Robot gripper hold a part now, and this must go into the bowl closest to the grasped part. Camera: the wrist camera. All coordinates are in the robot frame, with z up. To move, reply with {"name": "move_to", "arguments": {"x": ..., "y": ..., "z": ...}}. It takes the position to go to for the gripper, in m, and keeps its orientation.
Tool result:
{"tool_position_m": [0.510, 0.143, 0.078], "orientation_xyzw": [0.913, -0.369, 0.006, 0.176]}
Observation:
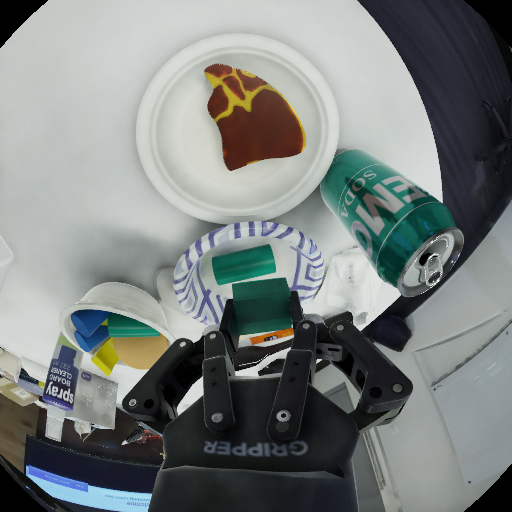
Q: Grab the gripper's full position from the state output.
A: [0.510, 0.143, 0.078]
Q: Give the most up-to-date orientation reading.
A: [0.913, -0.369, 0.006, 0.176]
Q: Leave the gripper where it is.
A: {"name": "move_to", "arguments": {"x": 0.510, "y": 0.143, "z": 0.078}}
